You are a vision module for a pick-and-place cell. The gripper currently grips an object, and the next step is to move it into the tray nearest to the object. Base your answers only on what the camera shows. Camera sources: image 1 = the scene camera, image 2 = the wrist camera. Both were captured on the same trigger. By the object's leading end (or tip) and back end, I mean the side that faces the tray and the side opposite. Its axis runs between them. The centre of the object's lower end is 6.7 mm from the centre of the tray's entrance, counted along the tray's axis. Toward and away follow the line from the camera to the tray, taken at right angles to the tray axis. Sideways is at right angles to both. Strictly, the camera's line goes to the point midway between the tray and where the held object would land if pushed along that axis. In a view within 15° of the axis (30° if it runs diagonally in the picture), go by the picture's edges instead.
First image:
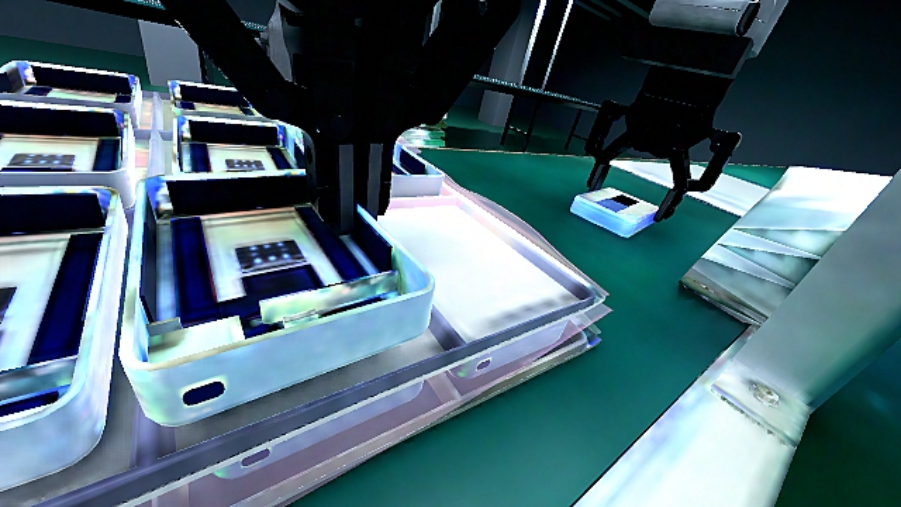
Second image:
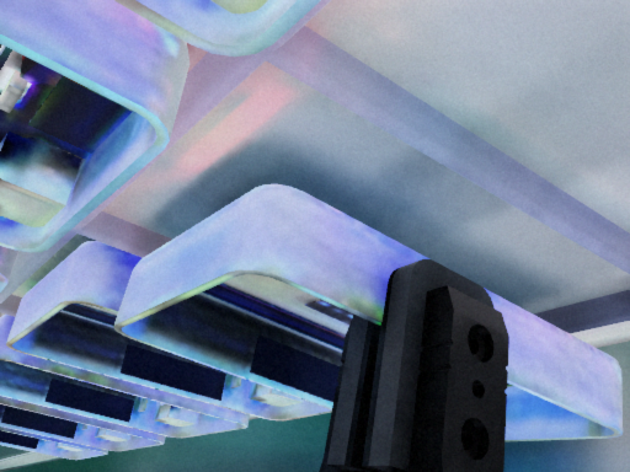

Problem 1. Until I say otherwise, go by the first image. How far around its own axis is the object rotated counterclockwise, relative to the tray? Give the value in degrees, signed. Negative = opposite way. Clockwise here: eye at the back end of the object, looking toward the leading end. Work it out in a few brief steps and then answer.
Across its leading end, its midline runs from [154, 293] to [363, 253]
Matched to the tray, that would run from [154, 292] to [363, 253]
So it's rolled about 1° counterclockwise
Final answer: 1

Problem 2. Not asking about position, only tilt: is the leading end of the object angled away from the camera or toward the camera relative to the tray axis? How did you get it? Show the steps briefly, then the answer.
If it were straight, the object would be seen about 55° from end-on
It's seen about 57° from end-on
Its back end leans 57 - 55 = 2° away from the camera, so its leading end points toward the camera
Final answer: toward

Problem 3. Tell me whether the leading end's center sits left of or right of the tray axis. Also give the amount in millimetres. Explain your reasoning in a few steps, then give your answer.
Leading end at [275, 270], tray at [291, 270]
Gap along the axis ≈ 6.7 mm
Pushed straight in, it lands at [275, 285]
Its miss has a component of 16.5 px left
Scale that way ≈ 2.95 px/mm
Offset = 16.5 / 2.95 = 5.6 mm
Final answer: left, 5.6 mm

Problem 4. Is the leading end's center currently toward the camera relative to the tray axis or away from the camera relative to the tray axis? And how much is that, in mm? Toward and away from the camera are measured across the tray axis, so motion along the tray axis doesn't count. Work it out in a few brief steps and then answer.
The first image: leading end at [275, 270], tray at [291, 270]
The second image: leading end at [379, 309], tray at [378, 267]
Let g be the gap along the axis, d the offset away from the first image's camera, and s the offset to the right in the first image
s ≈ -5.6 mm
In the first image it looks 0.4 mm out along the axis: 0.82 g + 0.57 d + 0.01 s = 0.4
In the second image it looks 10.4 mm out along the axis: 0.91 g - 0.33 d - 0.27 s = 10.4
Solving: g = 6.6 mm, d = -8.7 mm
Final answer: toward, 8.7 mm

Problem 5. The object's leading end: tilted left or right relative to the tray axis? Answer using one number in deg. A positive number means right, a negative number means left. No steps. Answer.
3

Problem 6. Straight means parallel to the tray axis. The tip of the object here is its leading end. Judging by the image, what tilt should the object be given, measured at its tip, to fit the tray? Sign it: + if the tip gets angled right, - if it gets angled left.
-3°
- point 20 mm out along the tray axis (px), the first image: [291, 225]
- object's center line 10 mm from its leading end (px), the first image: [272, 245]
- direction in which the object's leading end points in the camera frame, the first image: [-0.15, 0.86, 0.49]
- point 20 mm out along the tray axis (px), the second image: [371, 347]
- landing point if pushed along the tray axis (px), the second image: [381, 285]
